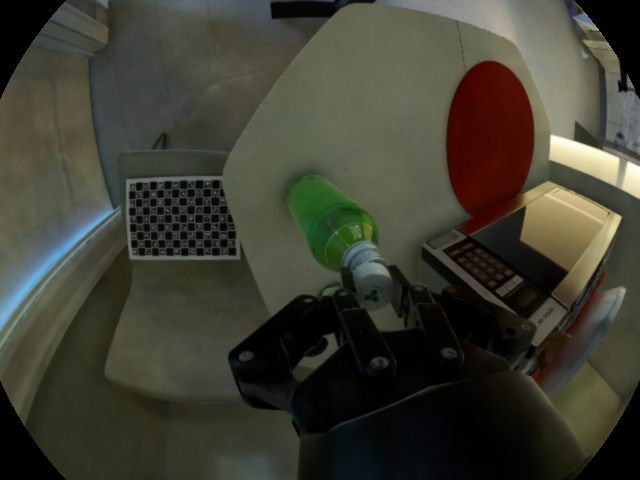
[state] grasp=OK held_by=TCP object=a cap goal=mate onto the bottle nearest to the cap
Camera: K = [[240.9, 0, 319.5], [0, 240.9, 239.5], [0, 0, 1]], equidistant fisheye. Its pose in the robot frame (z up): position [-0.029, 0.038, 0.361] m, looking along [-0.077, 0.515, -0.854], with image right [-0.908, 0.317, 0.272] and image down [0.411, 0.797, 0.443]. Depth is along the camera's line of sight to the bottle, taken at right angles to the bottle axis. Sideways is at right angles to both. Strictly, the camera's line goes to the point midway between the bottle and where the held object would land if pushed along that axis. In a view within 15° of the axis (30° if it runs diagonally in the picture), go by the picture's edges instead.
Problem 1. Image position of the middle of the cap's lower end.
(369, 280)
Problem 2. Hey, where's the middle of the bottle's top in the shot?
(372, 273)
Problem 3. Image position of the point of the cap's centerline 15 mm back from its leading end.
(372, 291)
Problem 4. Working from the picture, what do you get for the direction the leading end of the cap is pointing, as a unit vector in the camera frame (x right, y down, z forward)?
[0.02, -0.34, 0.94]
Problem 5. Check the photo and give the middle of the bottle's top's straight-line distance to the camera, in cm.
17.6 cm
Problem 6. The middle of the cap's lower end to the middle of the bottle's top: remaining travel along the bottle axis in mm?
4.8 mm
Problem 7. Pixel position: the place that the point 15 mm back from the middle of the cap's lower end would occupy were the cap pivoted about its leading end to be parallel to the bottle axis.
(378, 293)
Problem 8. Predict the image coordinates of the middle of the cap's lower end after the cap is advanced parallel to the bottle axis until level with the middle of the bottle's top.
(366, 276)
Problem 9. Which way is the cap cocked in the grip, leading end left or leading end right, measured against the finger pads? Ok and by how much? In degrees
Right, 0.2 deg
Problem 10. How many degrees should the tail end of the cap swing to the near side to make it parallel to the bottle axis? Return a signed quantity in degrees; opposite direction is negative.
-16.5
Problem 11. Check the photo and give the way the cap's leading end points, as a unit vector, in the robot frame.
[-0.23, 0.22, -0.95]
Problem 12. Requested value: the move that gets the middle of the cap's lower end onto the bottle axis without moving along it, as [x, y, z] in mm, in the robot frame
[-5.1, 0.0, 0.0]
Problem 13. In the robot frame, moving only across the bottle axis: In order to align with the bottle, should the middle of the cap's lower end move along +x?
No
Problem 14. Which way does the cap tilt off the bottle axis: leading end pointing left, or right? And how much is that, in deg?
Right, 9.3 deg
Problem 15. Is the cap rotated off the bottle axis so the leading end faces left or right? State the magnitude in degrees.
Right, 9.3 deg
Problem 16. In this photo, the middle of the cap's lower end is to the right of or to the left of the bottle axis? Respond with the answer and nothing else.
Left
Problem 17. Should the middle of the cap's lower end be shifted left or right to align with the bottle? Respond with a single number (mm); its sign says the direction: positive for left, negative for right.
-4.9
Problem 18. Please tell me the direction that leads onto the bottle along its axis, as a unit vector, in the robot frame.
[0.00, 0.00, -1.00]
